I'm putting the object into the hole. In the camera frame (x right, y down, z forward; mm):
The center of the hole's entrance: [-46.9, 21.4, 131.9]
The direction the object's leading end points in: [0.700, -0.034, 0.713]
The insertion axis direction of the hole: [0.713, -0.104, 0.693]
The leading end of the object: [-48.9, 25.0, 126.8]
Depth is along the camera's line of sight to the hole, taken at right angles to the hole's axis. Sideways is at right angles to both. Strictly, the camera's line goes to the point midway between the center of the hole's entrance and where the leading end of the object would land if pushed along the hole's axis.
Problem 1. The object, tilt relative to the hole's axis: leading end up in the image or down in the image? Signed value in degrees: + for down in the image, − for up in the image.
3.6
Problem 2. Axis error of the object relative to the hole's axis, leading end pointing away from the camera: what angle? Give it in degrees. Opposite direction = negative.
2.2
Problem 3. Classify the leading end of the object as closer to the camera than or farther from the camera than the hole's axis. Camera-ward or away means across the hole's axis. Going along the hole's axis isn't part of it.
Closer
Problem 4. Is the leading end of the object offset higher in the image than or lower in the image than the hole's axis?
Lower
